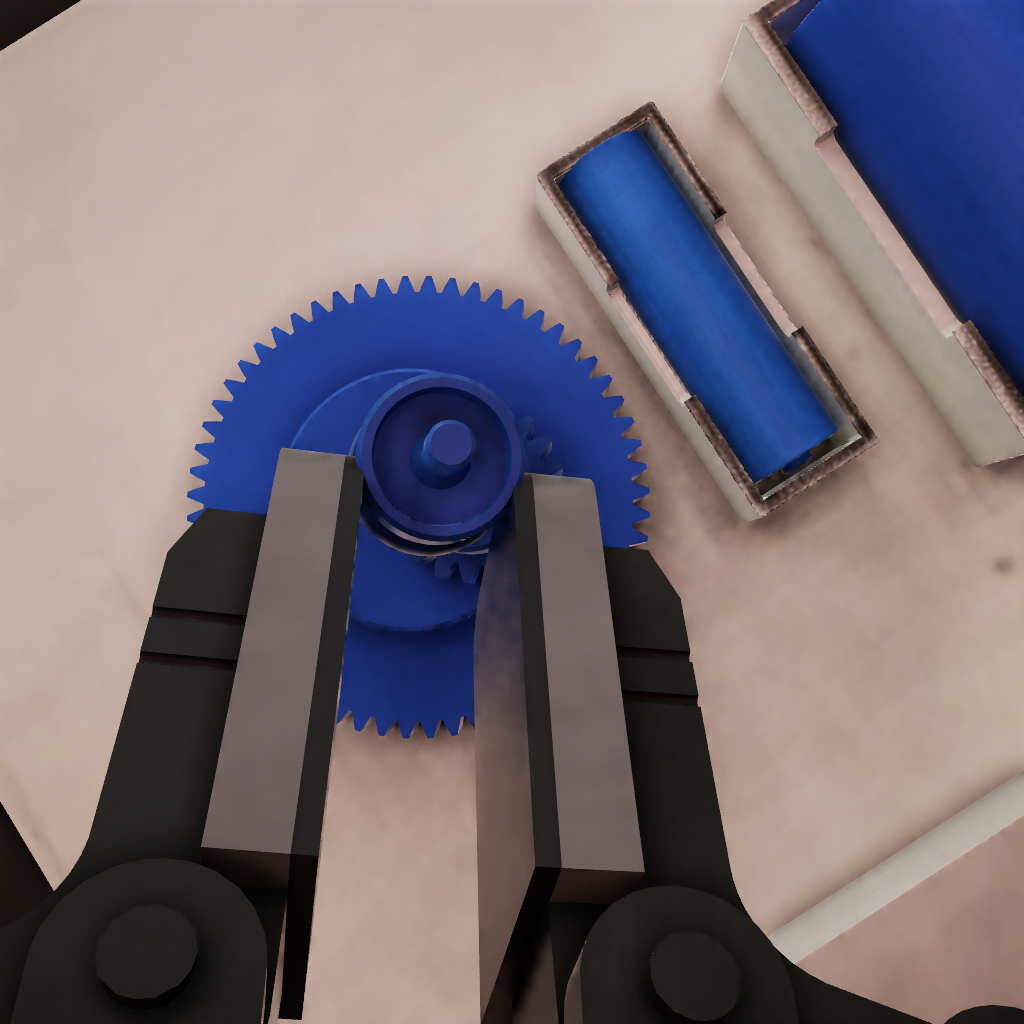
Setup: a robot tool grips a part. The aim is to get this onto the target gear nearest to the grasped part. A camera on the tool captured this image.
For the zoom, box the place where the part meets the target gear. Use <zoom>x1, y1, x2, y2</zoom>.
<zoom>260, 310, 610, 660</zoom>
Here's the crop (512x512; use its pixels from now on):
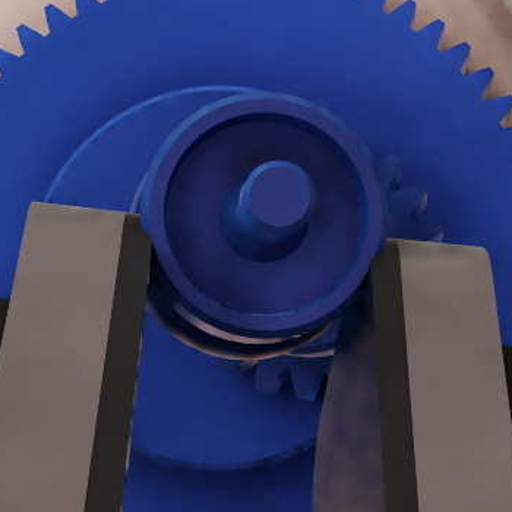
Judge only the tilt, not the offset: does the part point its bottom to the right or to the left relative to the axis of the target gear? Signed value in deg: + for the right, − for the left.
-10
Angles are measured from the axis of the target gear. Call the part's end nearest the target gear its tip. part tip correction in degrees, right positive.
10
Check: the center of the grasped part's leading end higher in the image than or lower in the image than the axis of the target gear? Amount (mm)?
1.5 mm lower
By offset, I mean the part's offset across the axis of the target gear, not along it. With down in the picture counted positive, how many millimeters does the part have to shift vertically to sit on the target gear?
-1.5 mm
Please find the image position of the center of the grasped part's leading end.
(245, 243)
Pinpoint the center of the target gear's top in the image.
(301, 250)
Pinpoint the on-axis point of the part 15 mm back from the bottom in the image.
(266, 213)
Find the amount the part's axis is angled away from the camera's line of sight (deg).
7
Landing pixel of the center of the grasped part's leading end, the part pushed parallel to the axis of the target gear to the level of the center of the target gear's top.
(273, 271)
